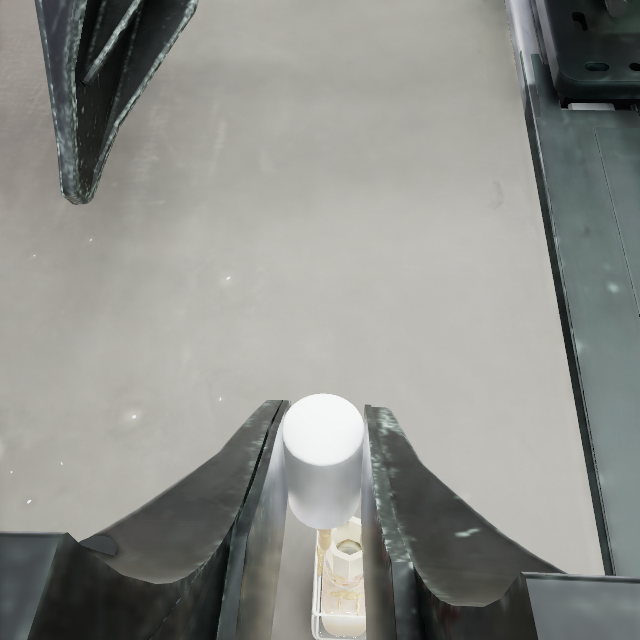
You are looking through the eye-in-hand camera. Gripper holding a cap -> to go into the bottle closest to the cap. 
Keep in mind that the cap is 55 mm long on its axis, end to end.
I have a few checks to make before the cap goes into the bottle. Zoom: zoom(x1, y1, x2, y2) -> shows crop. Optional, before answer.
zoom(230, 480, 360, 610)
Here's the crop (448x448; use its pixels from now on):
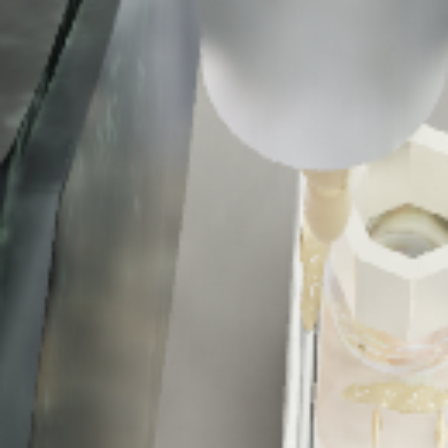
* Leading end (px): [328, 225]
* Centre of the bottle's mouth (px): [411, 199]
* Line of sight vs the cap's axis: 22°
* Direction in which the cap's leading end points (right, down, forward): [0.01, 0.63, 0.78]
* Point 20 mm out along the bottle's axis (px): [417, 105]
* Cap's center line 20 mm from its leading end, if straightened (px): [325, 133]
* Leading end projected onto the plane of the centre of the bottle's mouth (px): [328, 230]
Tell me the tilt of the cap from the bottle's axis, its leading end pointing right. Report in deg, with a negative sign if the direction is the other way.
0
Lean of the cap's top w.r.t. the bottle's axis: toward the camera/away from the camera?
Away
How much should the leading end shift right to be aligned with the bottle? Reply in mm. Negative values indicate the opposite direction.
5.8
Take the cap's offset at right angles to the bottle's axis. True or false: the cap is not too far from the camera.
True
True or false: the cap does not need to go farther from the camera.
False
